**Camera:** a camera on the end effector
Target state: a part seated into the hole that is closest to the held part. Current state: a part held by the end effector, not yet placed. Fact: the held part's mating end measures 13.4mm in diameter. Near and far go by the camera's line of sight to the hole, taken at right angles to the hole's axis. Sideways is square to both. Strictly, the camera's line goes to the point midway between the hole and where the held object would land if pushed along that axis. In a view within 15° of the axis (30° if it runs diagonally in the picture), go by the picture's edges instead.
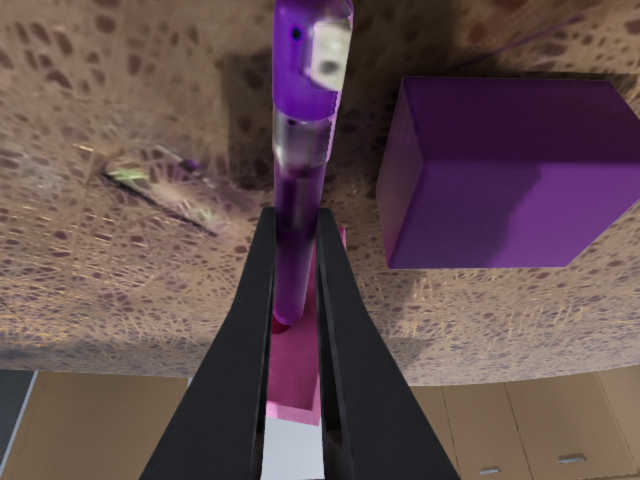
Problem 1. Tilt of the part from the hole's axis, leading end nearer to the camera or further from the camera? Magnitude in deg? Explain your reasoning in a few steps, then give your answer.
Leading end at [287, 313]
50 mm back along its center line: [292, 254]
If it were straight, that would be at [267, 253]
The difference has a component of 8.5 px nearer to the camera
At about 2.42 px/mm, that's 8.5 / 2.42 = 3.5 mm
Its back end leans asin(3.5 / 50) = 4° that way, so its leading end points further from the camera
=> Further, 4°

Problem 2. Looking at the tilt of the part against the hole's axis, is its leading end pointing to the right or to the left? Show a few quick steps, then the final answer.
Leading end at [287, 313]
50 mm back along its center line: [292, 254]
If it were straight, that would be at [267, 253]
The difference has a component of 23.6 px to the right
At about 2.92 px/mm, that's 23.6 / 2.92 = 8.1 mm
Its back end leans asin(8.1 / 50) = 9° that way, so its leading end points to the left
=> Left

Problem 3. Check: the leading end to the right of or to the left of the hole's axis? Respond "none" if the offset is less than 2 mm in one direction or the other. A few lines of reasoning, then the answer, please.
Leading end at [287, 313], hole at [277, 318]
Gap along the axis ≈ 2.2 mm
Pushed straight in, it lands at [288, 315]
Its miss has a component of 11.4 px to the right
Scale that way ≈ 2.24 px/mm
Offset = 11.4 / 2.24 = 5.1 mm
=> Right

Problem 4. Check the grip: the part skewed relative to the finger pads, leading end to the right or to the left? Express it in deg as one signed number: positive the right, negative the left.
-1
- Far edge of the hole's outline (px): [272, 304]
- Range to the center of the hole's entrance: 18.4 cm
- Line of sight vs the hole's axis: 25°
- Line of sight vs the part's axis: 24°
